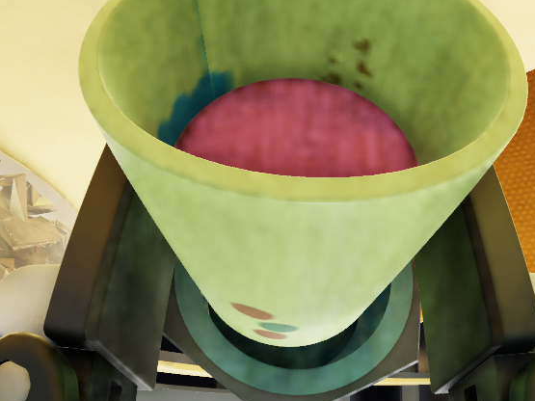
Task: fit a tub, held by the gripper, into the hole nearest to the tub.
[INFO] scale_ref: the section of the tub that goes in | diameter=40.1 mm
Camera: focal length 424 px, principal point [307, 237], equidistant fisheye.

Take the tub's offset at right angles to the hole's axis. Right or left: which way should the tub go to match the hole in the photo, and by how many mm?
Right, 2 mm
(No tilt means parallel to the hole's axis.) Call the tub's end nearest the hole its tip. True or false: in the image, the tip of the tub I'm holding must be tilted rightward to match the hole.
False
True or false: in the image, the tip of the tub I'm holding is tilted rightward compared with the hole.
True
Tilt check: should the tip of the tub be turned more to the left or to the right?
left
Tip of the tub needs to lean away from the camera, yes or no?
Yes
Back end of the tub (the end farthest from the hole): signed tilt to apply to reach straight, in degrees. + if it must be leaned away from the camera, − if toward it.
-5°
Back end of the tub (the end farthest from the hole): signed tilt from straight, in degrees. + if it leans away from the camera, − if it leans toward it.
5°
